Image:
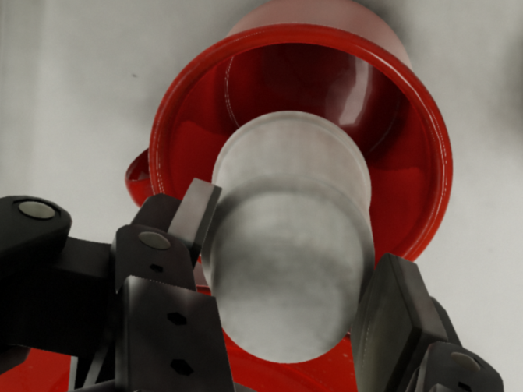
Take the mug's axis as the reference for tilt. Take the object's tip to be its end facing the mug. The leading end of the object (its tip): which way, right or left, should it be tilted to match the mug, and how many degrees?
Right, 2°

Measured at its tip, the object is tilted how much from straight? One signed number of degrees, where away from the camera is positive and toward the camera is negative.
+9°

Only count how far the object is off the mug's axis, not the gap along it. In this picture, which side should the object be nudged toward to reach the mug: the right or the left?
It should be nudged toward the right.

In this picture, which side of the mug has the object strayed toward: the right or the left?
It has strayed toward the left.

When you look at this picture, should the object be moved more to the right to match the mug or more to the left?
right
